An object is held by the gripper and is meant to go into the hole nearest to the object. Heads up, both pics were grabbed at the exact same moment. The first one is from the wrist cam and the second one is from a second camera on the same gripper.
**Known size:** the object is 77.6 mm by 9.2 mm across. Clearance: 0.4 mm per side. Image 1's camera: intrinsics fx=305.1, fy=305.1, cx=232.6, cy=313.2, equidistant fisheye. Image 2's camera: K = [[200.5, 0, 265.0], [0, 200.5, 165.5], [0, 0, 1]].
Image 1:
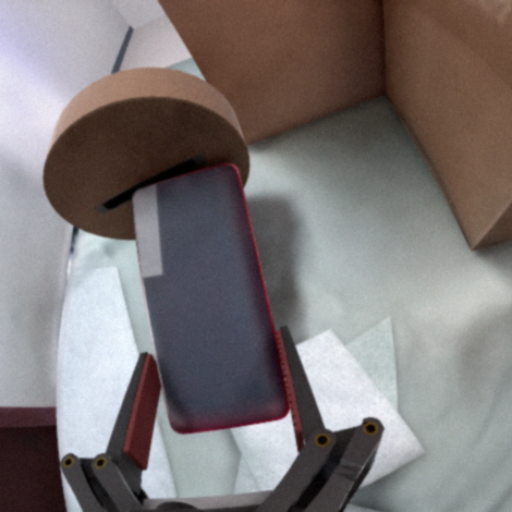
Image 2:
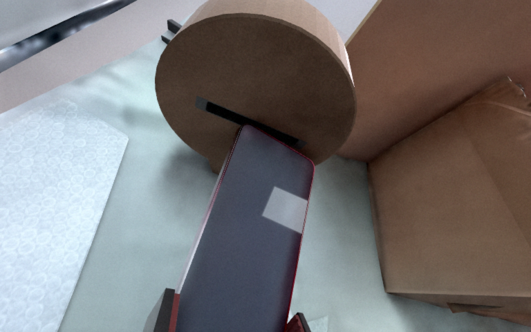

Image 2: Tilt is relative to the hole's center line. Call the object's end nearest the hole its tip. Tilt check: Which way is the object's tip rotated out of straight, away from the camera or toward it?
The tip is rotated 10° toward the camera.
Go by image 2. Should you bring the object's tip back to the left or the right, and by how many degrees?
The left, 7°
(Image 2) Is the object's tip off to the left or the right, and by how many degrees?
The right, 7°
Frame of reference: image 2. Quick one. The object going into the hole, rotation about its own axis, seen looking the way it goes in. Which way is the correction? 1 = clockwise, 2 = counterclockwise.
2
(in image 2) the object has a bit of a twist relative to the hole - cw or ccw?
cw
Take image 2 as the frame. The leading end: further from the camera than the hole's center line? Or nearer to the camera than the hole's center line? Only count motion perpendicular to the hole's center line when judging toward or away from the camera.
Further
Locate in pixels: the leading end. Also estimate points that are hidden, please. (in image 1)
(182, 177)
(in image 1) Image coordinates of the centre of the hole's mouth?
(147, 185)
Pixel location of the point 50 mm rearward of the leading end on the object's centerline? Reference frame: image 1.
(194, 242)
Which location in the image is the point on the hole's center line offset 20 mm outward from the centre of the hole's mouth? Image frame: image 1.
(148, 206)
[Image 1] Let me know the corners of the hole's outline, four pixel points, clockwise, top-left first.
(101, 204), (192, 158), (198, 167), (109, 210)
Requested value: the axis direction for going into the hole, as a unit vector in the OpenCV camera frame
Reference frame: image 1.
[-0.19, -0.94, 0.28]
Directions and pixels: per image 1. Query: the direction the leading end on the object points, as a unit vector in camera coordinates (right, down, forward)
[-0.20, -0.98, 0.07]
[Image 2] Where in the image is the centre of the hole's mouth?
(254, 125)
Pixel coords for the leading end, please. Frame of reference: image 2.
(280, 144)
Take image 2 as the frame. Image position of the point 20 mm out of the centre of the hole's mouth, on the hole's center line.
(250, 144)
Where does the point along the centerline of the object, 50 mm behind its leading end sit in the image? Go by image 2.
(265, 200)
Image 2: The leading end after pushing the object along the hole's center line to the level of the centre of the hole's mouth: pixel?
(280, 141)
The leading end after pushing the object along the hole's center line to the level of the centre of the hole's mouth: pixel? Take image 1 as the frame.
(182, 173)
